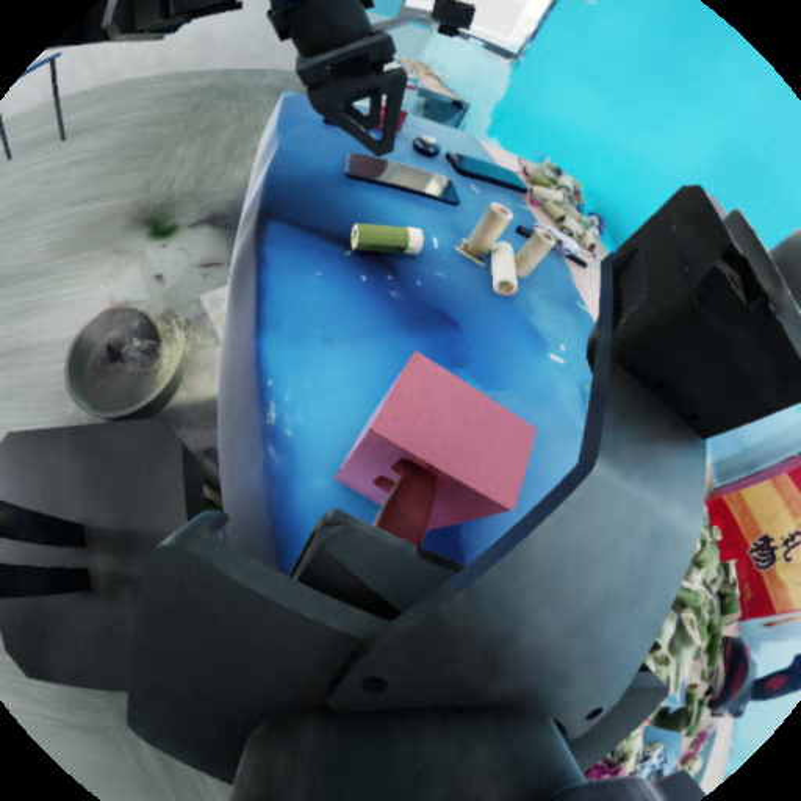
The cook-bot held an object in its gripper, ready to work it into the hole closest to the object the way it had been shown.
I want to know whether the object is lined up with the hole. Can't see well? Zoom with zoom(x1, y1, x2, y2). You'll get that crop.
zoom(340, 400, 500, 560)
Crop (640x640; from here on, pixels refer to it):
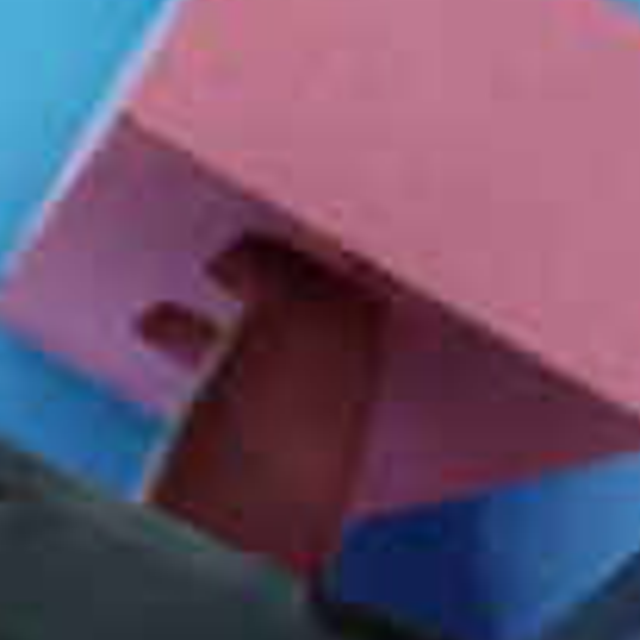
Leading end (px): [308, 336]
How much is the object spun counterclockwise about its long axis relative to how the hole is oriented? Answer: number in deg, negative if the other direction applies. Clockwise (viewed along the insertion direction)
3.7
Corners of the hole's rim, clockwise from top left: [194, 273], [256, 222], [433, 325], [352, 364]
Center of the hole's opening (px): [308, 299]
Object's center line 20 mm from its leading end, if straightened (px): [233, 496]
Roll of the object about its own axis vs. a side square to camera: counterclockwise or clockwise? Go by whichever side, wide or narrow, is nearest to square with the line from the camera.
Clockwise
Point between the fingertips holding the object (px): [189, 593]
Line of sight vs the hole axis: 68.3°
